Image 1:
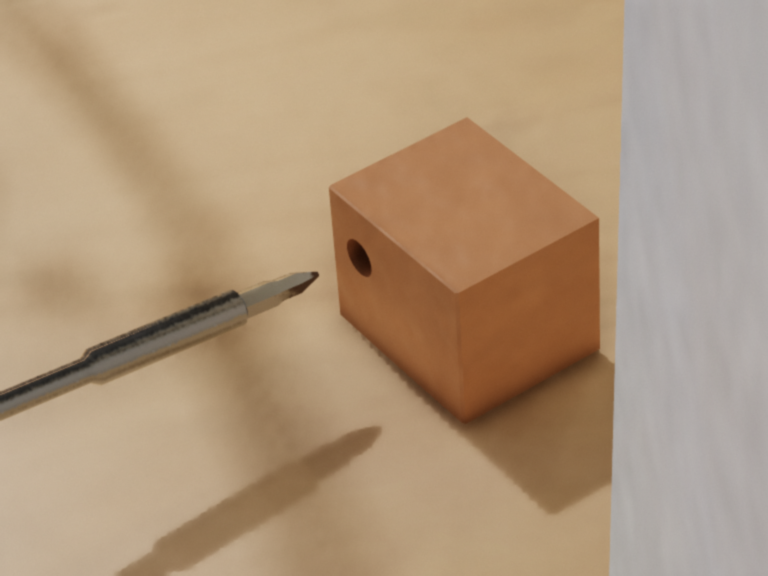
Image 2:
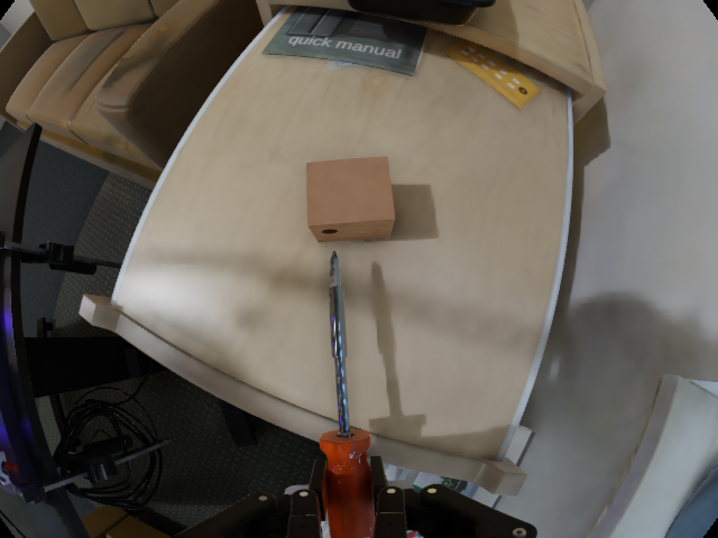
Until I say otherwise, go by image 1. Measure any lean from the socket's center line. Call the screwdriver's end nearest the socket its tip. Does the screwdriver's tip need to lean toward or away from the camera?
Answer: It needs to lean toward the camera.
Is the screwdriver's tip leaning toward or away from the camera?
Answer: It's leaning away from the camera.
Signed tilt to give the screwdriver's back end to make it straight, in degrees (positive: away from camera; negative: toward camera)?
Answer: +4°
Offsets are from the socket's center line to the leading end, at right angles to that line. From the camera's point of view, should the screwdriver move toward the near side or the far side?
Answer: Toward the far side.
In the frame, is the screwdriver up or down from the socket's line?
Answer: It's up from the line in the frame.
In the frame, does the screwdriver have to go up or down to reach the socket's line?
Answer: It has to go down in the frame.
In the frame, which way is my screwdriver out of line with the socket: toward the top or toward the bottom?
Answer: top
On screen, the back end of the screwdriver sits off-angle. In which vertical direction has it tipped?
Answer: Up
